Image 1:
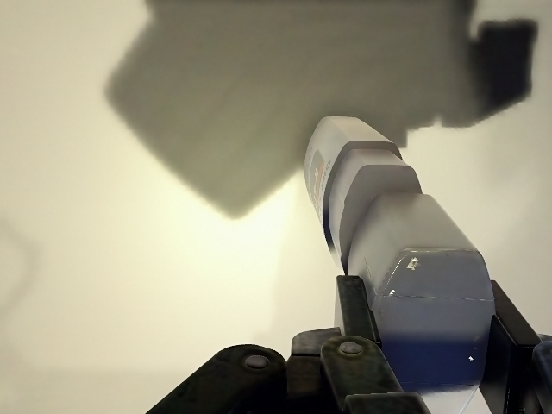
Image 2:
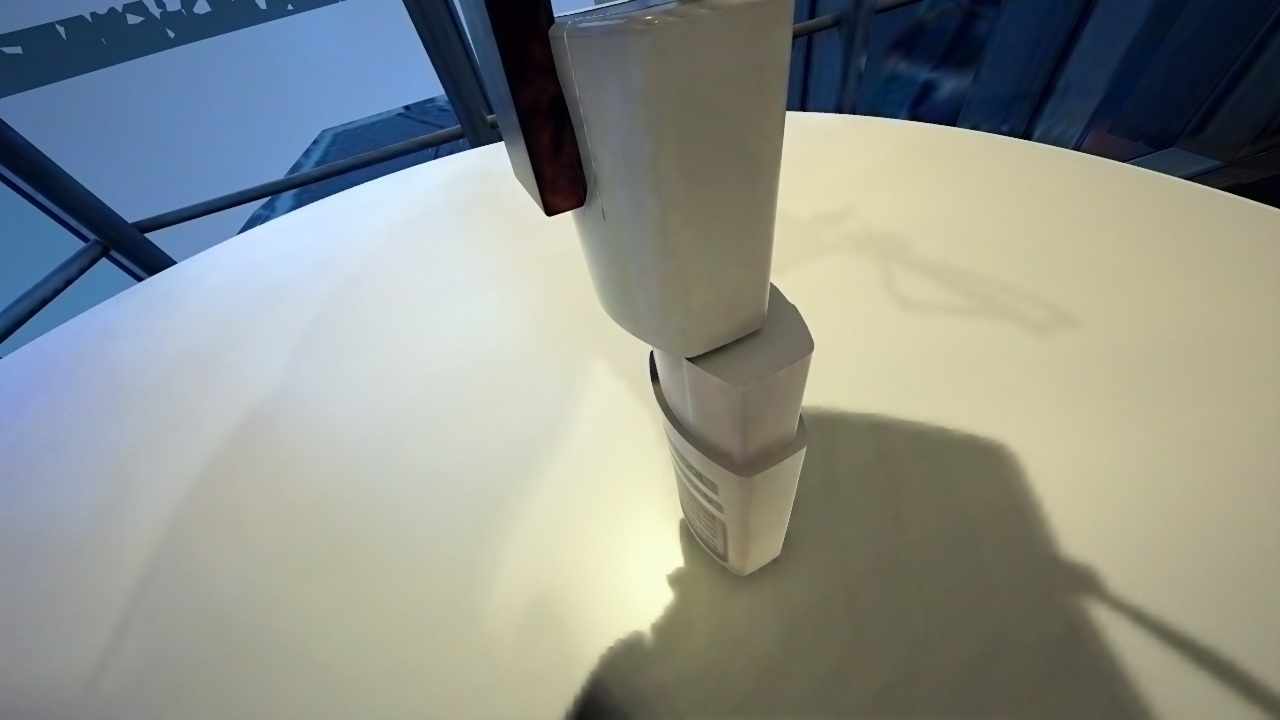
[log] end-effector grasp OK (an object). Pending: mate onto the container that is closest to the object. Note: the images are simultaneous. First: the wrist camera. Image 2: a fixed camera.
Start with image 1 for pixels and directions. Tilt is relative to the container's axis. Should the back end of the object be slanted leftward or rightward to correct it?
It should be slanted rightward.

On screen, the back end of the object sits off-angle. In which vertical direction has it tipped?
Down

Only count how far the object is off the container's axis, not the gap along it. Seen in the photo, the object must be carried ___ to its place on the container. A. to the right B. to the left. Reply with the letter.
B

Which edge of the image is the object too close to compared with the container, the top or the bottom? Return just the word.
bottom

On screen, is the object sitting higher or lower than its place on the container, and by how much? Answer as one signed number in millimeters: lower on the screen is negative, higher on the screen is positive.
-10.2 mm
